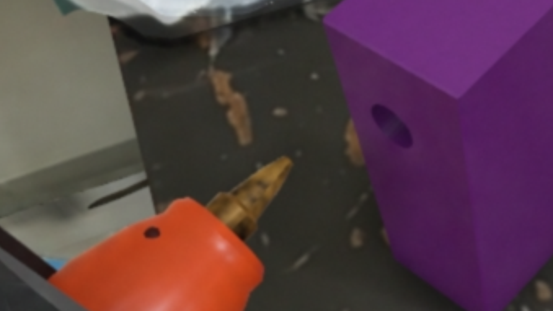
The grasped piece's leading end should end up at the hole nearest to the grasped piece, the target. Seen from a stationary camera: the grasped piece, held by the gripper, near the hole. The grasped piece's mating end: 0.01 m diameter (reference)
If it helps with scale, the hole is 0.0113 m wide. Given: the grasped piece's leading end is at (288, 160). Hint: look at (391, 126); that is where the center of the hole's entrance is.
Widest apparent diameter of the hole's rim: 57 px
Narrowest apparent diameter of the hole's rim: 22 px
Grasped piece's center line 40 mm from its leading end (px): (140, 310)
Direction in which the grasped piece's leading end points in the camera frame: [0.66, -0.72, 0.20]
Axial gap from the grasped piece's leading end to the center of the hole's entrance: 20.6 mm
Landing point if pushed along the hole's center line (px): (360, 93)
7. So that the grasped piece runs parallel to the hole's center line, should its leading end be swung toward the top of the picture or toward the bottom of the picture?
Down
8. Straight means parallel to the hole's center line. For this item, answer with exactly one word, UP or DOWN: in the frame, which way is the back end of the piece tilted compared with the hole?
DOWN
